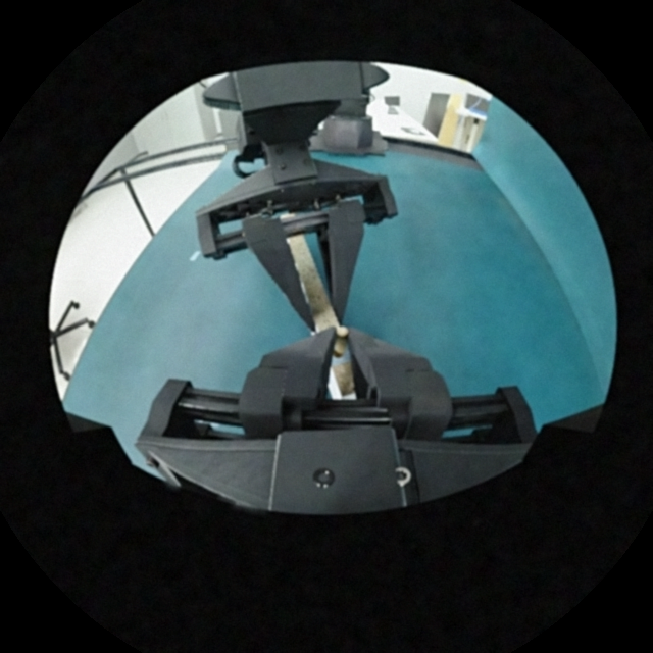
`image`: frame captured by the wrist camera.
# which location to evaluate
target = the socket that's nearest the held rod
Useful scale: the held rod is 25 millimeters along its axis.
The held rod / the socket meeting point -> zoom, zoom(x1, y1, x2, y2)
zoom(290, 290, 400, 400)
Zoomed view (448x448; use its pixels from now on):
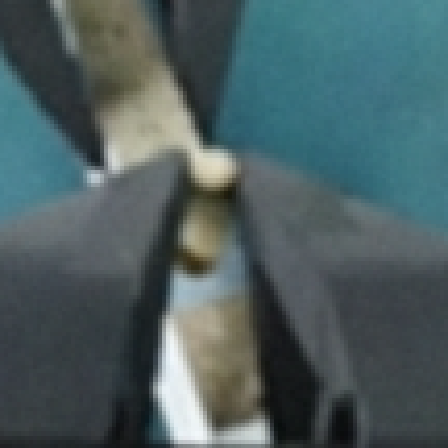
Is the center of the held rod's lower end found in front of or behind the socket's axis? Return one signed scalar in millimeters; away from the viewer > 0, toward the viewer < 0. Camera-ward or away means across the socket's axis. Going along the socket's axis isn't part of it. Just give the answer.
0.7
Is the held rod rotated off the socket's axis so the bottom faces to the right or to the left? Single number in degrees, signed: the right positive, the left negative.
0
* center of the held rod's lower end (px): (207, 242)
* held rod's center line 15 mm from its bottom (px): (211, 200)
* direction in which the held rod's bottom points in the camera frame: [0.00, 0.53, 0.85]
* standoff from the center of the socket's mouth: 5.7 mm
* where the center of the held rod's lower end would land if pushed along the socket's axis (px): (206, 256)
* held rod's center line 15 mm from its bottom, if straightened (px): (211, 198)
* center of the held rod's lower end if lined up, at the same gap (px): (197, 244)
